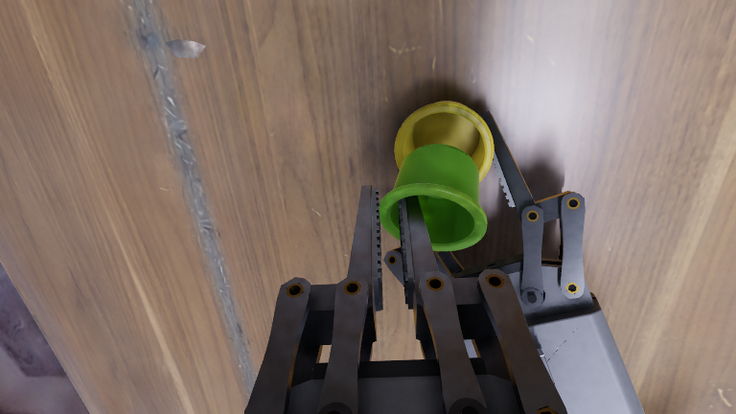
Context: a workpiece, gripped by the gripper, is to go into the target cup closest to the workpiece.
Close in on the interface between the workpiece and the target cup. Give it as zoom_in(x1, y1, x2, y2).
zoom_in(350, 70, 520, 240)
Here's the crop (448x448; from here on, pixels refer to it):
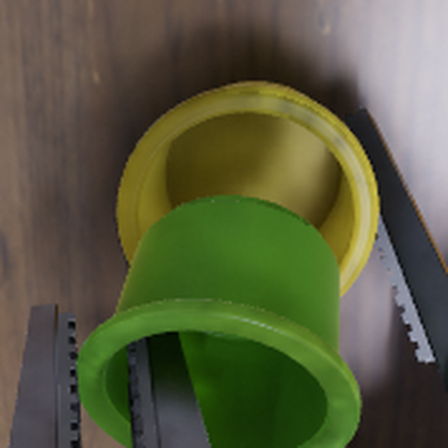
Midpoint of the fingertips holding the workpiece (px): (102, 362)
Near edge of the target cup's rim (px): (262, 112)
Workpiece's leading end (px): (237, 262)
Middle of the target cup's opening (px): (243, 219)
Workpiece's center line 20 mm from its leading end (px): (223, 342)
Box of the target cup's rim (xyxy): [137, 112, 354, 316]
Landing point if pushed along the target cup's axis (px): (243, 227)
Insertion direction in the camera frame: [0.23, -0.46, 0.86]
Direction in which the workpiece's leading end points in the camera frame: [0.24, -0.79, 0.57]

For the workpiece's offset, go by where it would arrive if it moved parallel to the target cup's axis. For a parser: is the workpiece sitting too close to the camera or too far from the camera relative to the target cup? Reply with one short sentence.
It is too far from the camera.

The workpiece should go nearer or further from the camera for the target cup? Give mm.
Nearer, 1.8 mm.
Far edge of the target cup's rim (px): (226, 315)

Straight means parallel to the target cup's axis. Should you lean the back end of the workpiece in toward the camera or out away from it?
toward

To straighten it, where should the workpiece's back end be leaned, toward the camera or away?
It should be leaned toward the camera.
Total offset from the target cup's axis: 0.0019 m
